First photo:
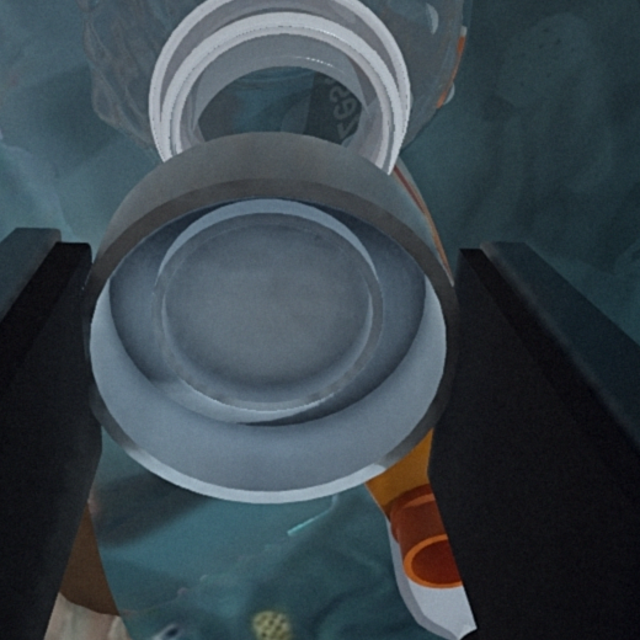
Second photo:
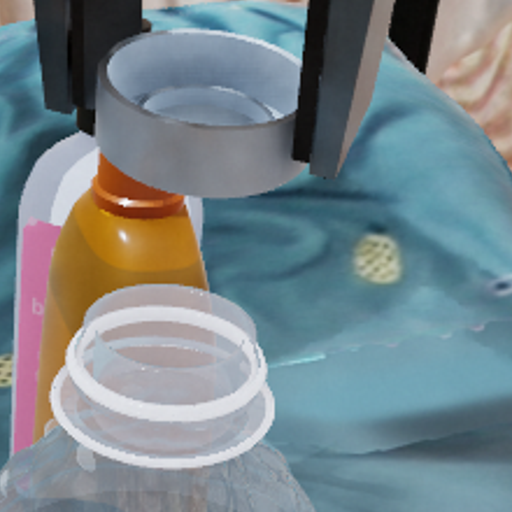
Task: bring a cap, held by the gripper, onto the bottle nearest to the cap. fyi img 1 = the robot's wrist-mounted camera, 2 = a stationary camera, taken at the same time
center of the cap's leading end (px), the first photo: (266, 292)
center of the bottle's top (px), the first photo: (283, 157)
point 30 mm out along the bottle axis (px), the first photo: (293, 279)
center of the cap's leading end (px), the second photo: (203, 144)
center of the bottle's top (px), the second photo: (171, 326)
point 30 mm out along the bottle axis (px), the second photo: (186, 170)
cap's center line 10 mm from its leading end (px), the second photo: (208, 88)
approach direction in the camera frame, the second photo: [-0.14, 0.87, 0.47]
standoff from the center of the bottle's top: 36.2 mm
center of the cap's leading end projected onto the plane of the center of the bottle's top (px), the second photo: (183, 338)
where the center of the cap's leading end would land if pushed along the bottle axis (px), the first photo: (260, 139)

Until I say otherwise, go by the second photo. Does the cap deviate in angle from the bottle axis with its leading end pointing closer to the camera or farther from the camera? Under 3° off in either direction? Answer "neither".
farther

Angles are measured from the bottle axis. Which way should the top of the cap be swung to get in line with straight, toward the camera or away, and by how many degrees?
Away from the camera, 6°

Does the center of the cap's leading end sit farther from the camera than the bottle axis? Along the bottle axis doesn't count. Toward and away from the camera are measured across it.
no

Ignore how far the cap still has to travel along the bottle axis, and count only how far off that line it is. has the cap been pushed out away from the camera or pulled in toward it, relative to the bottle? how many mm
pulled in toward the camera, 3.3 mm

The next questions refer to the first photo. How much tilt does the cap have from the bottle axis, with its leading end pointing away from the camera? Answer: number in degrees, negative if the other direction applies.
+6

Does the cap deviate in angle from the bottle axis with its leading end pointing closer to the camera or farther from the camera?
farther

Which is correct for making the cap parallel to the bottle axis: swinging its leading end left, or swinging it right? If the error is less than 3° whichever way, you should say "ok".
ok
